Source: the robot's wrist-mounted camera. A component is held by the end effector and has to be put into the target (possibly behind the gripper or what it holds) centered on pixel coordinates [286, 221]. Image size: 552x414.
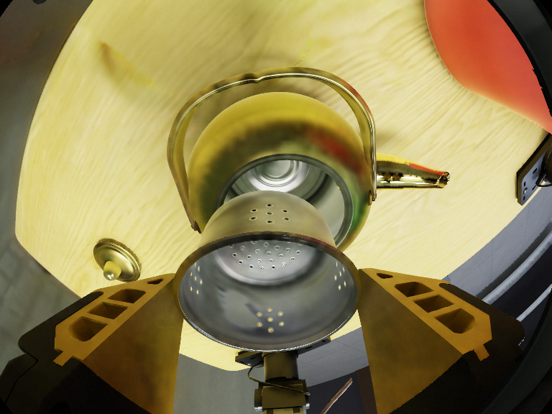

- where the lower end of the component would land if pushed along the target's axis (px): (266, 228)
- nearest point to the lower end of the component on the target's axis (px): (288, 237)
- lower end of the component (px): (267, 243)

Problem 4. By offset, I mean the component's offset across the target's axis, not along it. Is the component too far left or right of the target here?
left

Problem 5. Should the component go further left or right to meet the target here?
right

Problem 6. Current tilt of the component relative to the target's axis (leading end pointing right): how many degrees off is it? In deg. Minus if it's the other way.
0.2

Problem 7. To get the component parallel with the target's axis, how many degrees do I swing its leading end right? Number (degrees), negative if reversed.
-0.2

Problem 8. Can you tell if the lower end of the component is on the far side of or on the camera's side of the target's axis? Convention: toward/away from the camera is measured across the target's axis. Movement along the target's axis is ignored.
far side

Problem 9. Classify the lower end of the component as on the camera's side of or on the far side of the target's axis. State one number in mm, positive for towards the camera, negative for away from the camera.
-3.4
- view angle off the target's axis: 36.3°

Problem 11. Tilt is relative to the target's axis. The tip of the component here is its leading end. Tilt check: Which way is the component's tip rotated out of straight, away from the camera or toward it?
The tip is rotated 3.7° away from the camera.
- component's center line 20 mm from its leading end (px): (267, 270)
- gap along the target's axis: 13.6 mm
